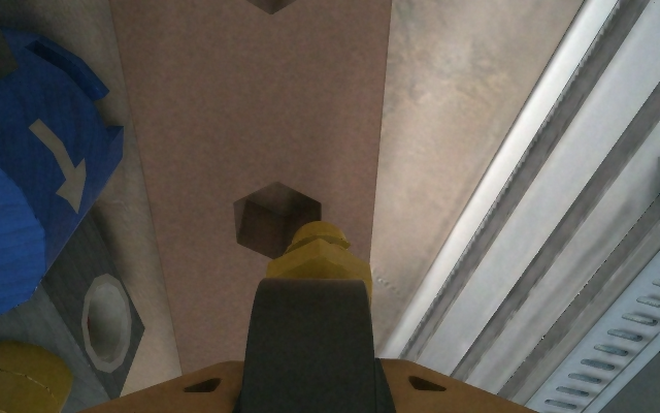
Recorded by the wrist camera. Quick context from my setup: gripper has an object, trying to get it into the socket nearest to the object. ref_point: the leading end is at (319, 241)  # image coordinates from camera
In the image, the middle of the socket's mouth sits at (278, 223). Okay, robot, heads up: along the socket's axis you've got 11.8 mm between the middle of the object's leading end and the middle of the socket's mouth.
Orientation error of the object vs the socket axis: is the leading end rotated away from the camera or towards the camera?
Away
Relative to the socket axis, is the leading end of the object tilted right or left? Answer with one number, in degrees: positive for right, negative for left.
1
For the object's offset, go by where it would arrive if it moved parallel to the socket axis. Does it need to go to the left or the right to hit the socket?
left
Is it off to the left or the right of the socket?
right
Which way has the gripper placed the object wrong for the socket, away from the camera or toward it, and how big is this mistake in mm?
Toward the camera, 3.0 mm.
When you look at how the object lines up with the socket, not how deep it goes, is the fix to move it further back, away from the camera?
Yes
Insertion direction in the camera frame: [-0.02, -0.54, 0.84]
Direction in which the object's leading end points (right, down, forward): [-0.01, -0.45, 0.89]
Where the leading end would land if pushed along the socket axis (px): (319, 217)
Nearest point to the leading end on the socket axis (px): (275, 248)
